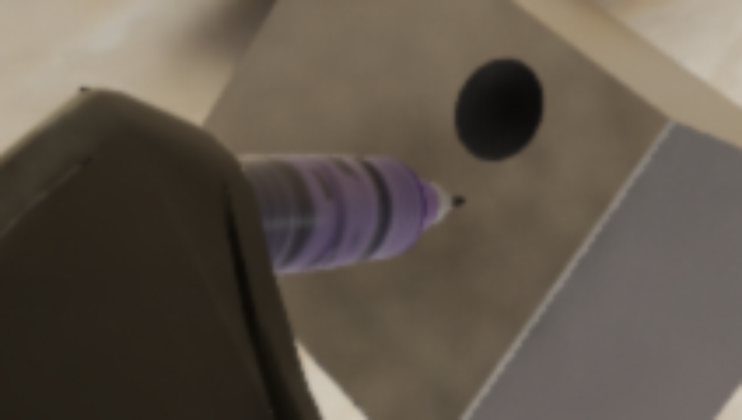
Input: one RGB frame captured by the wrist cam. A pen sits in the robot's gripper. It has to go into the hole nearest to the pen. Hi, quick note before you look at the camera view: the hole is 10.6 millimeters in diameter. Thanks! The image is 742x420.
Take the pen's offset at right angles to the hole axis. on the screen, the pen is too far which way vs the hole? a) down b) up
a
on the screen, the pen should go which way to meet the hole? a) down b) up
b
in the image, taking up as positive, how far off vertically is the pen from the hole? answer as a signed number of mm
-10 mm
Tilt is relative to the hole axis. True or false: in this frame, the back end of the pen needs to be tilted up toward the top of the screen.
True
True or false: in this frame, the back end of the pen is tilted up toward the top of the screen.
False
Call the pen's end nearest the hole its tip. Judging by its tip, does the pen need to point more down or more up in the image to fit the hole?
down
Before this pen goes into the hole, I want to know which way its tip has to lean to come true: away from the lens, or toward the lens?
Toward the lens
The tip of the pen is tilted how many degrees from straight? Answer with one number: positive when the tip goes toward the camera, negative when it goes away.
-9°
